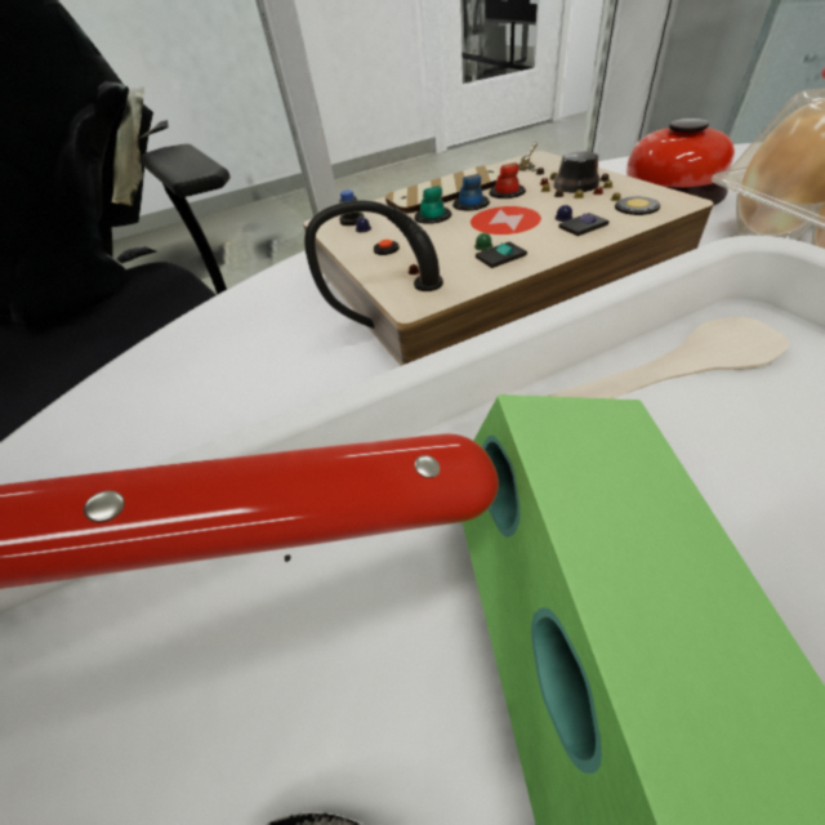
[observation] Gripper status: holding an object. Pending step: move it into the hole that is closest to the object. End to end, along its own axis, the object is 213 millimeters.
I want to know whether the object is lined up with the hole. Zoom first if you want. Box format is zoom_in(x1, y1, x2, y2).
zoom_in(90, 230, 600, 740)
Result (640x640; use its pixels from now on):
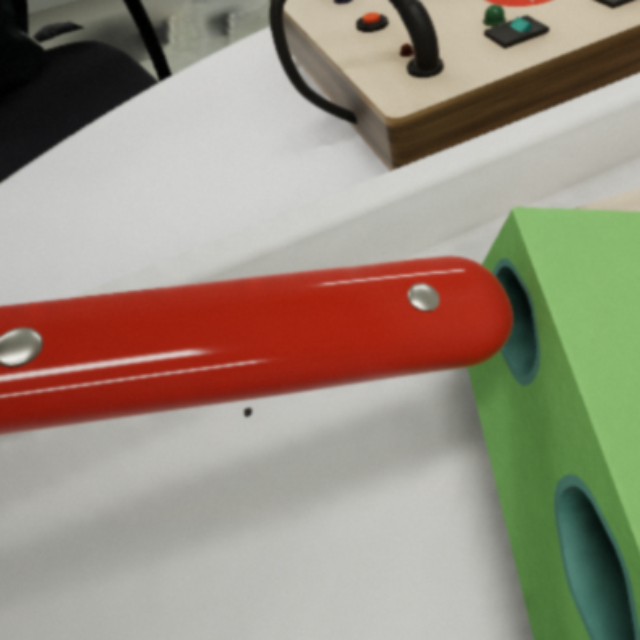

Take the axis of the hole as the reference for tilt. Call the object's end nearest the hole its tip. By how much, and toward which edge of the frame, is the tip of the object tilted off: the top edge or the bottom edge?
6° toward the top edge

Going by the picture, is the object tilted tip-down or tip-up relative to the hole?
tip-up

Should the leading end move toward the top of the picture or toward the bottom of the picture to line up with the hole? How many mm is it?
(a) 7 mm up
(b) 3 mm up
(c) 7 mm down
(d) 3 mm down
d

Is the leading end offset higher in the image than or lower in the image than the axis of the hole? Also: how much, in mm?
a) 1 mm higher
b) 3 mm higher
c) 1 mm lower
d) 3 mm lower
b

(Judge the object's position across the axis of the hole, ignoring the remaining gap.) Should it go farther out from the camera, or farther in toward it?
Farther out from the camera, 3 mm.

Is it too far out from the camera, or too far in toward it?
Too far in toward the camera, 3 mm.

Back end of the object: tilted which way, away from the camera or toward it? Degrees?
Toward the camera, 6°

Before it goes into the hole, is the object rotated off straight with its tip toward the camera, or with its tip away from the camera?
It's rotated with its tip away from the camera.
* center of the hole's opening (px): [512, 319]
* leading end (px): [505, 302]
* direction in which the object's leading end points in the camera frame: [0.93, -0.06, 0.37]
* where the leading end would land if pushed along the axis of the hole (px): [519, 302]
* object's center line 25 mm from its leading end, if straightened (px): [357, 304]
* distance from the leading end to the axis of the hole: 4 mm
